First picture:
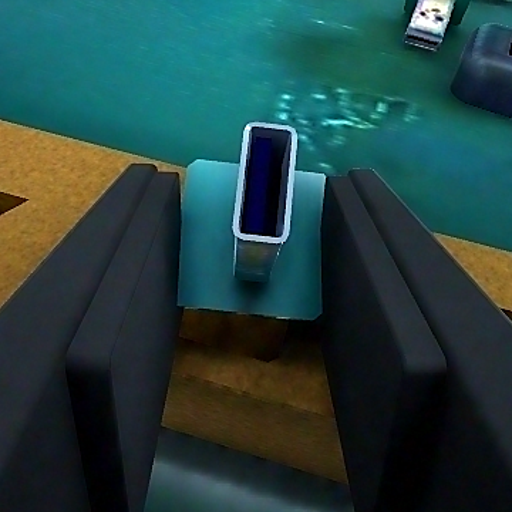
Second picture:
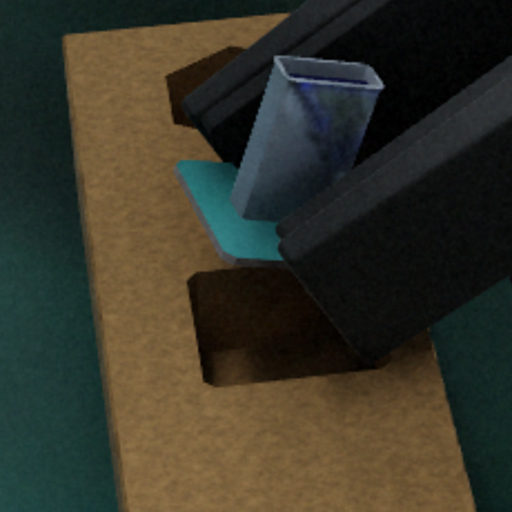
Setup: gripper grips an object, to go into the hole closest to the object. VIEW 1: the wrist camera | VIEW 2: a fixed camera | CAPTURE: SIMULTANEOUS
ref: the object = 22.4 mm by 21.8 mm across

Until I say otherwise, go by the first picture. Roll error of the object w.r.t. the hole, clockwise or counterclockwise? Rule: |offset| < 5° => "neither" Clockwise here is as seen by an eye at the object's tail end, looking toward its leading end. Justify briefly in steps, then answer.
Across its leading end, its midline runs from [179, 233] to [324, 249]
Matched to the hole, that would run from [183, 220] to [322, 263]
So it's rolled about 11° counterclockwise
Final answer: counterclockwise

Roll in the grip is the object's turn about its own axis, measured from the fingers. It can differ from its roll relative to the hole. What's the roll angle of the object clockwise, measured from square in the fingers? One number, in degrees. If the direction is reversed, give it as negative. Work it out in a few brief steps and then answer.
Across its leading end, its midline runs from [179, 233] to [324, 249]
Square in the fingers, that would run from [179, 239] to [324, 243]
So it's rolled about 5° clockwise
Final answer: 5

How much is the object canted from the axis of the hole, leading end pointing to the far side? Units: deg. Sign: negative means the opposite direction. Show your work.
Leading end at [252, 241]
20 mm back along its center line: [261, 190]
If it were straight, that would be at [263, 139]
The difference has a component of 42.6 px to the near side
At about 6.16 px/mm, that's 42.6 / 6.16 = 6.9 mm
Its tail end leans asin(6.9 / 20) = 20° that way, so its leading end points to the far side
Final answer: 20

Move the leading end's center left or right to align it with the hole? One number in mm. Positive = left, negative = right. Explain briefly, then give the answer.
Leading end at [252, 241], hole at [228, 283]
Gap along the axis ≈ 12.3 mm
Pushed straight in, it lands at [247, 285]
Its miss has a component of 19.2 px right
Scale that way ≈ 5.9 px/mm
Offset = 19.2 / 5.9 = 3.3 mm
Final answer: 3.3
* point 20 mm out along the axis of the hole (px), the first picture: [232, 205]
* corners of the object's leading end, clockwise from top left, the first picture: [189, 165], [329, 181], [319, 323], [168, 307]
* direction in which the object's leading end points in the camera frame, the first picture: [-0.06, 0.26, 0.96]
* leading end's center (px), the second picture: [275, 228]
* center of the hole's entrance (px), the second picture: [287, 319]
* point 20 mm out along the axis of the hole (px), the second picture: [281, 194]
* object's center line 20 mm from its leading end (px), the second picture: [322, 93]
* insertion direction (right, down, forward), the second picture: [0.00, 0.76, 0.64]
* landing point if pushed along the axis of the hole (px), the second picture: [279, 304]

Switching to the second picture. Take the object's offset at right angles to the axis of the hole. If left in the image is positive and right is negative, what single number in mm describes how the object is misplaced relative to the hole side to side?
+0.9 mm

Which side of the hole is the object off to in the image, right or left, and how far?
Left, 0.9 mm
